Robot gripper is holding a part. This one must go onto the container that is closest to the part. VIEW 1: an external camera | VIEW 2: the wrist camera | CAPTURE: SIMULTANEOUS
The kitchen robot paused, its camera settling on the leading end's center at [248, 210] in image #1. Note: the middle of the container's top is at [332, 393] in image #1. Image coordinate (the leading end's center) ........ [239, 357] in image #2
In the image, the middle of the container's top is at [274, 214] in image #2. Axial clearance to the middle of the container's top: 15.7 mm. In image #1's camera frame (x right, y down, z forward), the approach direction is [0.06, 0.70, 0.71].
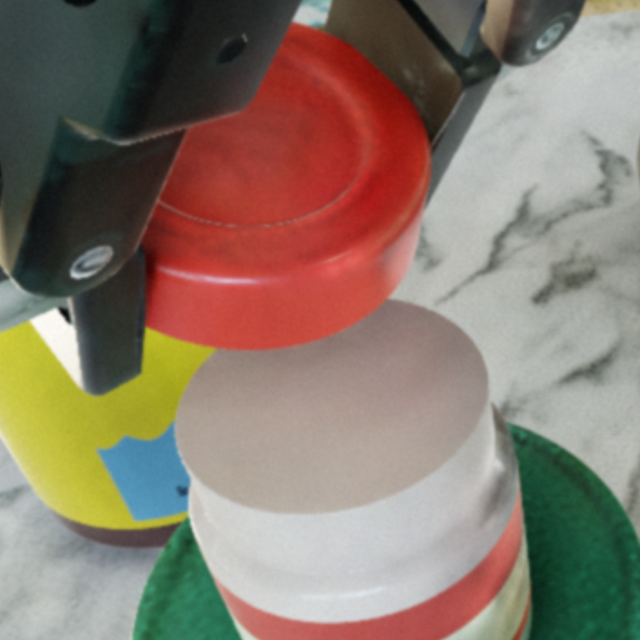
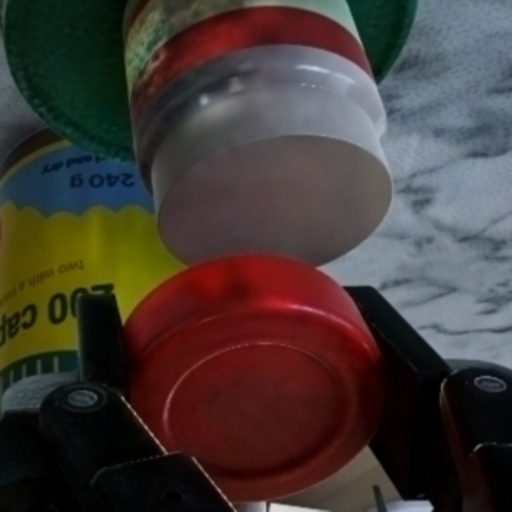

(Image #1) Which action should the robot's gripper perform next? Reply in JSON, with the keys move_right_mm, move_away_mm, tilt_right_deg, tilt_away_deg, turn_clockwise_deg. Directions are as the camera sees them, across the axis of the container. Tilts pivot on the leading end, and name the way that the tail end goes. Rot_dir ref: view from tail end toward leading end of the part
{"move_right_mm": 3.7, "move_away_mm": -20.4, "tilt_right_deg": -10, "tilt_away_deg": 18, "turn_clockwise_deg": 0}
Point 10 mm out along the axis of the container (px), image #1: [315, 332]
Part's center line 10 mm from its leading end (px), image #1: [245, 152]
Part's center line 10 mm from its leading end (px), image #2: [250, 398]
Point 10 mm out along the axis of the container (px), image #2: [286, 263]
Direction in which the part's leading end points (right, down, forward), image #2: [-0.04, -0.49, 0.87]
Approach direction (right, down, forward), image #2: [-0.05, -0.76, 0.65]
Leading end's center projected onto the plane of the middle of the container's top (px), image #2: [225, 281]
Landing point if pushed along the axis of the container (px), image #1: [277, 307]
